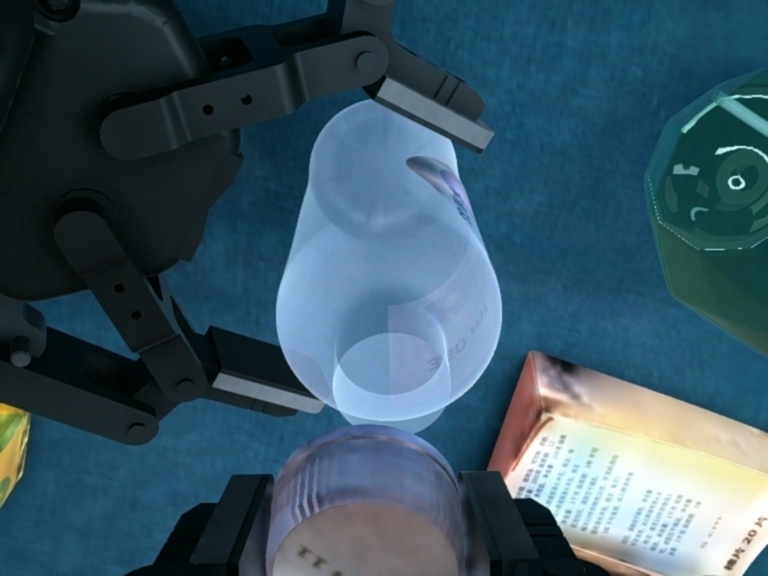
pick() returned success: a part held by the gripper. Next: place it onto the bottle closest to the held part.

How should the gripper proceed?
Tilt the part's back end 4 degrees towards the camera, pivoting on its leading end. Shift the part 5.8 mm right and 4.6 mm towards the camera. Then push it straight on.
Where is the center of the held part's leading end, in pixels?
[366, 501]
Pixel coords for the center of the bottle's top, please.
[391, 386]
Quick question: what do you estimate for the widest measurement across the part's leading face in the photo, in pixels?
186 px
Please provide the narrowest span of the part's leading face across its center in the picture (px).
148 px
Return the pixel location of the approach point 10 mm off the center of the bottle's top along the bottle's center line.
[393, 410]
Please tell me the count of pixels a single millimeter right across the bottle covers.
4.7
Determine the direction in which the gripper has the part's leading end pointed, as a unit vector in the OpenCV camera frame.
[-0.02, -0.43, 0.90]
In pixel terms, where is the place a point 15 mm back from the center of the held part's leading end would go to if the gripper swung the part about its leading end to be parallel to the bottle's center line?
[366, 557]
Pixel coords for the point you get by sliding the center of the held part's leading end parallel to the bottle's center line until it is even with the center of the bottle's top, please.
[365, 406]
